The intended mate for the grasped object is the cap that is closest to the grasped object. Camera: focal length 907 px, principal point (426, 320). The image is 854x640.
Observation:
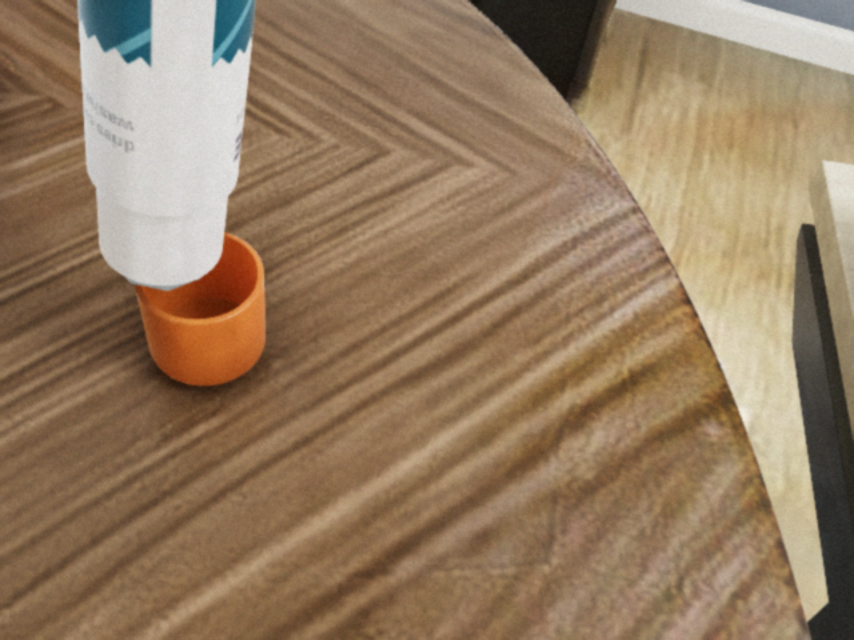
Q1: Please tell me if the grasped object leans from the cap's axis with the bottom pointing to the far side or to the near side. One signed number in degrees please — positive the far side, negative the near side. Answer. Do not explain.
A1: -1
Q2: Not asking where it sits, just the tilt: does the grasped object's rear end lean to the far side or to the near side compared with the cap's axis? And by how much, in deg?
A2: 1° to the far side
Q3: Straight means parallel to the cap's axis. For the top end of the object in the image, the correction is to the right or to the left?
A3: left
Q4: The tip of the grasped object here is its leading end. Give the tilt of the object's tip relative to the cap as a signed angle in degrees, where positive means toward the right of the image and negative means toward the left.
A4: -8°
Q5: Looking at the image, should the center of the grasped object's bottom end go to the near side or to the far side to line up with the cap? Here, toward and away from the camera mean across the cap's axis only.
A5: Far side
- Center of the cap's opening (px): (199, 274)
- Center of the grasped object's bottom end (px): (161, 255)
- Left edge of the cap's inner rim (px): (140, 281)
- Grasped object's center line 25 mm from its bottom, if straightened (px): (145, 161)
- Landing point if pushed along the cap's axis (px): (166, 280)
